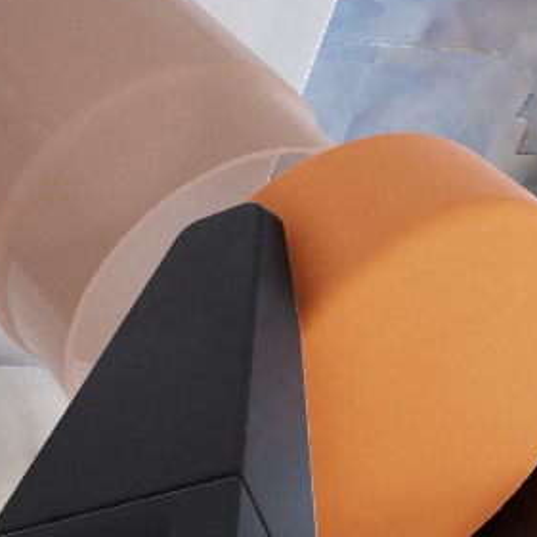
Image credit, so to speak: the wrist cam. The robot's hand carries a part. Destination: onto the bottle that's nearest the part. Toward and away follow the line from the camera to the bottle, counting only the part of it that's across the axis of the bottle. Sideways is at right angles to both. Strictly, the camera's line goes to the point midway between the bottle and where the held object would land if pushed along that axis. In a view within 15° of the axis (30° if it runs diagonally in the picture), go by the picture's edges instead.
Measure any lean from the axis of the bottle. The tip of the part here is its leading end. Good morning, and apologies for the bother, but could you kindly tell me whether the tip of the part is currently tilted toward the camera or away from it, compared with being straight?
Away
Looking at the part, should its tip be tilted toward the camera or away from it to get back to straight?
toward
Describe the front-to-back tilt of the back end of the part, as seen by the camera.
Leaning toward the camera
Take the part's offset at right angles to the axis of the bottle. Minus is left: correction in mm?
-7.3 mm
